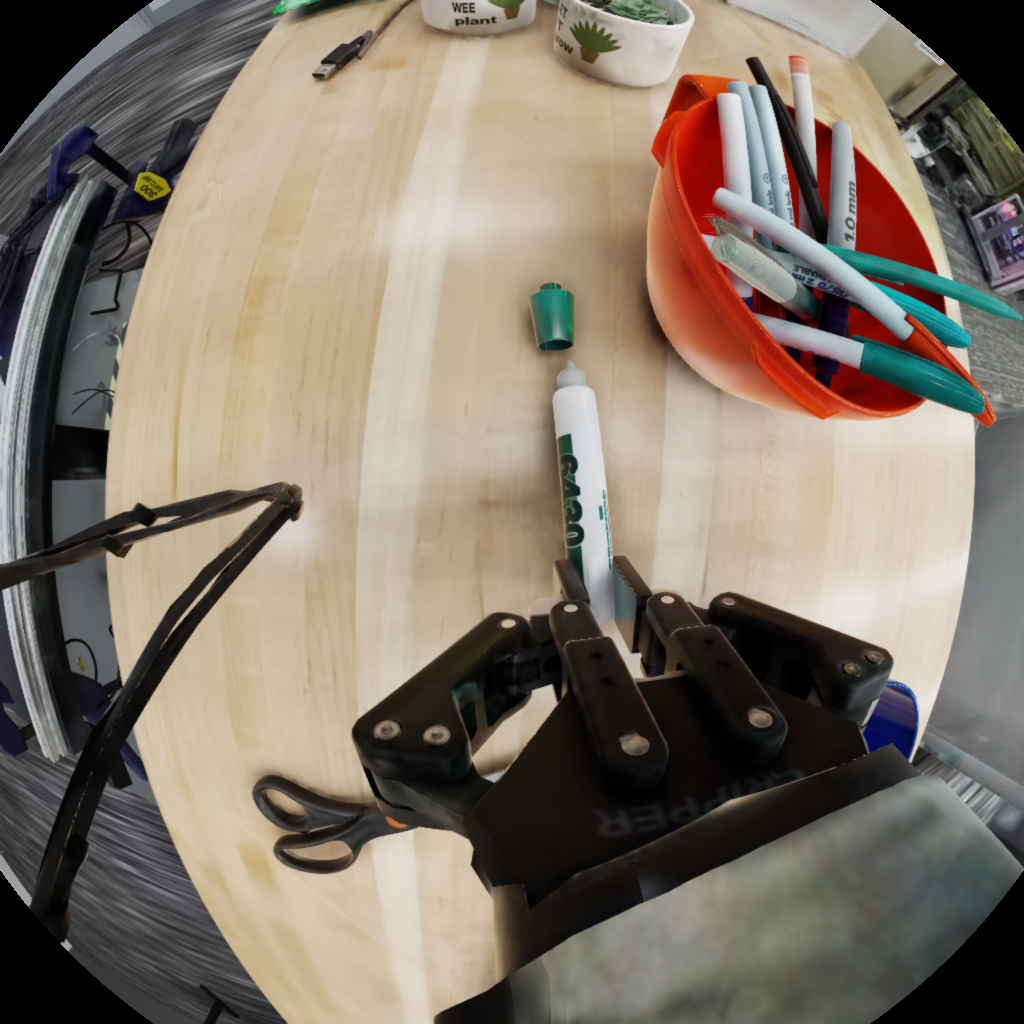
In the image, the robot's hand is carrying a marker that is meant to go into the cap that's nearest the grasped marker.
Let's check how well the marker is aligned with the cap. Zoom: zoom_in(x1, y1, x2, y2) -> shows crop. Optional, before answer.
zoom_in(480, 310, 660, 490)
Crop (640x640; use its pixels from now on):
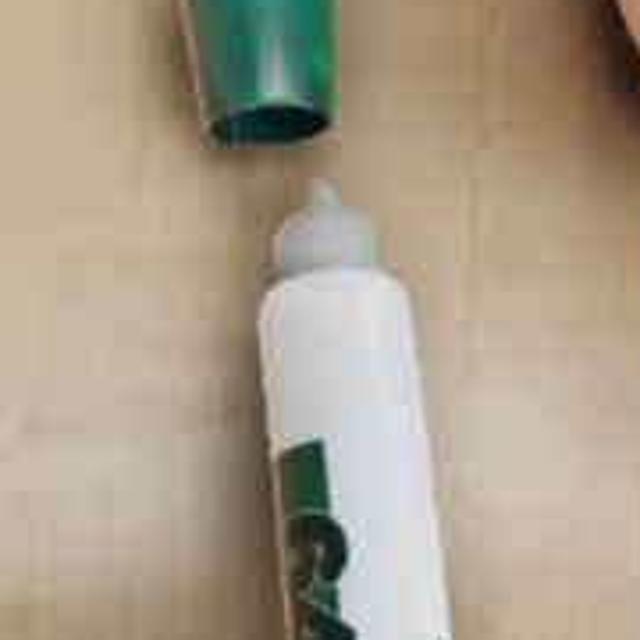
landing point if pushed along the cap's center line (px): [312, 133]

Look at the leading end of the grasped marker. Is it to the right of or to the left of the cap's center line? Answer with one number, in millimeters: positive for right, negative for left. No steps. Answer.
5

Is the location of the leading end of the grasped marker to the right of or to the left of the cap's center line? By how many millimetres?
5 mm right
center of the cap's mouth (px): [269, 125]
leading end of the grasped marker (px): [316, 179]
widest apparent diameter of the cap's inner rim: 121 px
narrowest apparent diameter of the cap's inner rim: 37 px

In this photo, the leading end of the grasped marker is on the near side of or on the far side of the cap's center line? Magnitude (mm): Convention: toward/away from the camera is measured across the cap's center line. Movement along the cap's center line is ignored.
4 mm to the far side

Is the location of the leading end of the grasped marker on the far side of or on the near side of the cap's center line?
far side
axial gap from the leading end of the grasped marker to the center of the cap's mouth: 6 mm

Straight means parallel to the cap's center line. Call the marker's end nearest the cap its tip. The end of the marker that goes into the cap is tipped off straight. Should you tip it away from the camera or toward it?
toward
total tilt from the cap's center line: 10 degrees
